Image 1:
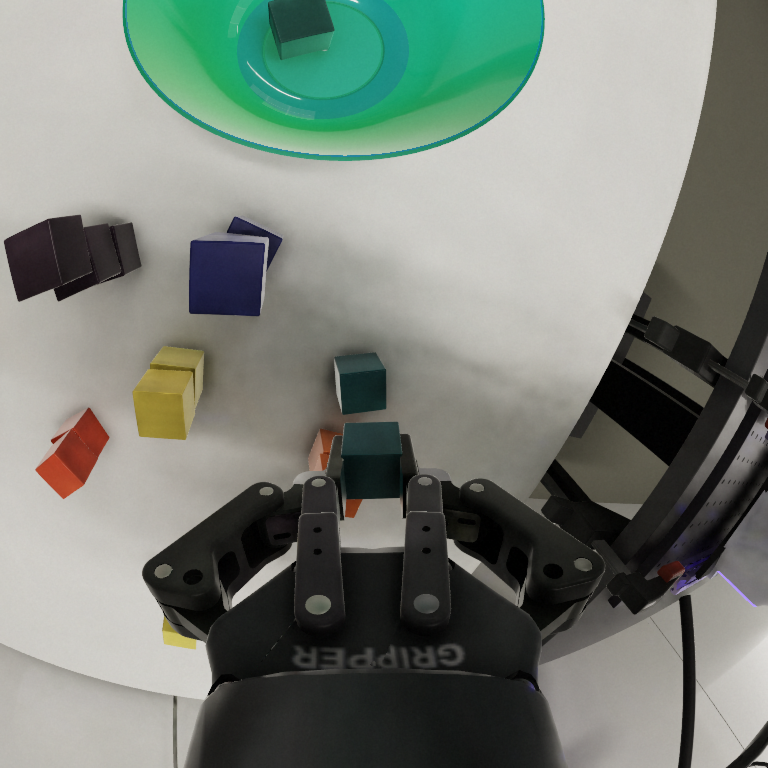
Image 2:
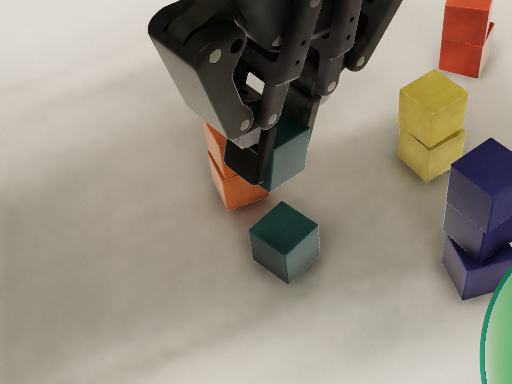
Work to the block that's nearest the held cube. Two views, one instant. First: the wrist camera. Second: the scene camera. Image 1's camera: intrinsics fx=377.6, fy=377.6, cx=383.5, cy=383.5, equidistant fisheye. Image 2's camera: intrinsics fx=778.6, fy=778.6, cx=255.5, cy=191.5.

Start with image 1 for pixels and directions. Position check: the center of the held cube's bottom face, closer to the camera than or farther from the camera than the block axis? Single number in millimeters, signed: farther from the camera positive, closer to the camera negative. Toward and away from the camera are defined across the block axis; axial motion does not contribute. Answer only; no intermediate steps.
8.2
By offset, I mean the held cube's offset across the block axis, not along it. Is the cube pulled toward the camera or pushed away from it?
pushed
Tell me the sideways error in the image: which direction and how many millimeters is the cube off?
Left, 5.7 mm
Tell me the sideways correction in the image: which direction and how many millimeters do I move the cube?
Right, 5.7 mm
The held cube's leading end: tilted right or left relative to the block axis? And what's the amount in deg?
right, 11.3°
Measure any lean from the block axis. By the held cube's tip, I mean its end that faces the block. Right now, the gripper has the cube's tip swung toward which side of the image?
Right
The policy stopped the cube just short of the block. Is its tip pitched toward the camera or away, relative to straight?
Its tip is pitched away from the camera.
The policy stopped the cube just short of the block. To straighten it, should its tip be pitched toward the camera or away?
Its tip should be pitched toward the camera.
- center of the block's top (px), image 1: (364, 392)
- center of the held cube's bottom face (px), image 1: (372, 443)
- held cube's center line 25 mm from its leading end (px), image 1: (372, 477)
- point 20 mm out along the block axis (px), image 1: (371, 411)
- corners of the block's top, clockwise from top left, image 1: (339, 374), (386, 368), (387, 410), (342, 415)
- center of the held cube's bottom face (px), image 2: (268, 168)
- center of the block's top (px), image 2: (283, 226)
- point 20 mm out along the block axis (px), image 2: (280, 201)
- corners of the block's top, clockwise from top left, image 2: (247, 229), (281, 199), (319, 224), (284, 256)
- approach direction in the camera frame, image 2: [0.10, 0.65, 0.75]
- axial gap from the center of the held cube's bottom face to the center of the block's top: 34.2 mm
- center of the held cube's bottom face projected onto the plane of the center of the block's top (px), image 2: (273, 213)
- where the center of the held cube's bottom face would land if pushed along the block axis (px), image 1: (359, 408)
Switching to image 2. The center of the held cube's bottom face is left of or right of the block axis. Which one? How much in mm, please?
left, 3.9 mm
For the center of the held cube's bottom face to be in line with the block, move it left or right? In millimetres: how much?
right, 3.9 mm
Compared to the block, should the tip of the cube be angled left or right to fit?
Right.
